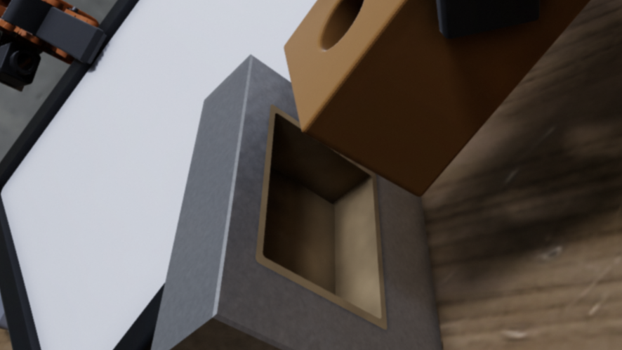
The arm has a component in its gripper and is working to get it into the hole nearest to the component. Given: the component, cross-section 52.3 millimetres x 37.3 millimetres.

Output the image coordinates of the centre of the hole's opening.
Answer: [325, 210]

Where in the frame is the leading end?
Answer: [346, 118]

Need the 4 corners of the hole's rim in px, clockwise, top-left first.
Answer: [275, 111], [372, 176], [381, 319], [262, 255]

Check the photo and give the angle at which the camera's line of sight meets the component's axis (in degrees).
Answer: 73 degrees

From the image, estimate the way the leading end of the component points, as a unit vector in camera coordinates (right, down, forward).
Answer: [-0.60, 0.75, 0.29]

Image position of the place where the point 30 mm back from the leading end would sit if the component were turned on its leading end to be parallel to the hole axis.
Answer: [425, 51]

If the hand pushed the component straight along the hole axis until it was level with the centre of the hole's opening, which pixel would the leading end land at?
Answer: [288, 167]

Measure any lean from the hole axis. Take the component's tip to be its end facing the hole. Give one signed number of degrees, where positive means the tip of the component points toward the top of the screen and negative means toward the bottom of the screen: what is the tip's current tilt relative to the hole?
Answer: -12

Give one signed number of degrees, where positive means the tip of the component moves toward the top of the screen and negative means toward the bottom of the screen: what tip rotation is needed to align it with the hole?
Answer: 12

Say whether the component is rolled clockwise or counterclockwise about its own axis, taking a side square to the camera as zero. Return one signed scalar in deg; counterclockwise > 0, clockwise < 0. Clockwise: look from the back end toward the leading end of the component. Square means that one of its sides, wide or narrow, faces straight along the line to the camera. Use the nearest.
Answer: 24

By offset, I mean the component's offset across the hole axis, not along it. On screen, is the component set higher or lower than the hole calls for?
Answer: higher

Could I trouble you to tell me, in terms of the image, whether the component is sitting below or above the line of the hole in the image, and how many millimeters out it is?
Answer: Above, 16.6 mm

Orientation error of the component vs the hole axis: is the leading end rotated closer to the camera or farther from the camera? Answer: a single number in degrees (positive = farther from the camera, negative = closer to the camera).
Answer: -9

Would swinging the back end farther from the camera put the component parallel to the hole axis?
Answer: no

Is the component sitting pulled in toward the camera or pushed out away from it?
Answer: Pulled in toward the camera, 1.1 mm.

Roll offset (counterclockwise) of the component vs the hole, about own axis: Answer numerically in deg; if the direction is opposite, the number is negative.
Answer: -1
